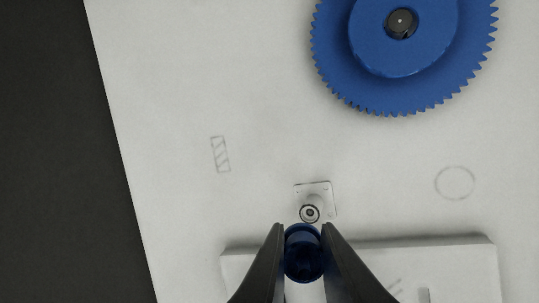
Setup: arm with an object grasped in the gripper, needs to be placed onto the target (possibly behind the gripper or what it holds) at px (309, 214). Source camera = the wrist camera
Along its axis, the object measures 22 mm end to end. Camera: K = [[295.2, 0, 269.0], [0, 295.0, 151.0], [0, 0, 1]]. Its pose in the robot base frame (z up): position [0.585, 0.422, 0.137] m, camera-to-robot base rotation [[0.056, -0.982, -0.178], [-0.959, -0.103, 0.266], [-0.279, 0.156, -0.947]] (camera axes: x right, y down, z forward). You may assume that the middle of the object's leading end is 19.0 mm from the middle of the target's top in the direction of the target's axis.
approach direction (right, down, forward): [0.28, -0.16, 0.95]
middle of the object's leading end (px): (301, 242)

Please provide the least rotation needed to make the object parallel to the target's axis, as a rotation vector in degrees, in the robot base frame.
[-12, -4, 0]

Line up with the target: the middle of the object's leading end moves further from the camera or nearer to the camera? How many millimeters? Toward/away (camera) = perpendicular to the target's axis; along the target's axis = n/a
2.5 mm nearer

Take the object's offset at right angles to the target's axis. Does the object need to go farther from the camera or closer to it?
Closer to the camera, by 2.5 mm.

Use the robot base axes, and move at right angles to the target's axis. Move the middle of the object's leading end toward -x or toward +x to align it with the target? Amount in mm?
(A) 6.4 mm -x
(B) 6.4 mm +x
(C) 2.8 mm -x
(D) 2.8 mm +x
D

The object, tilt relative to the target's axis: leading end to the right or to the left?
left

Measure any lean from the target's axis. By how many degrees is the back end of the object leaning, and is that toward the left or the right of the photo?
11°, toward the right.

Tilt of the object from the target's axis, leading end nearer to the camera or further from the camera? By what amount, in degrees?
7° further
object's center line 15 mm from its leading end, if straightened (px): (292, 264)
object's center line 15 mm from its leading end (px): (303, 263)
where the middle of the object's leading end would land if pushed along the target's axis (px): (310, 221)

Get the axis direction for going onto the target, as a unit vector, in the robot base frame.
[0.00, 0.00, -1.00]
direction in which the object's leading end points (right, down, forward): [0.07, -0.11, 0.99]
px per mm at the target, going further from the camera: 2.3
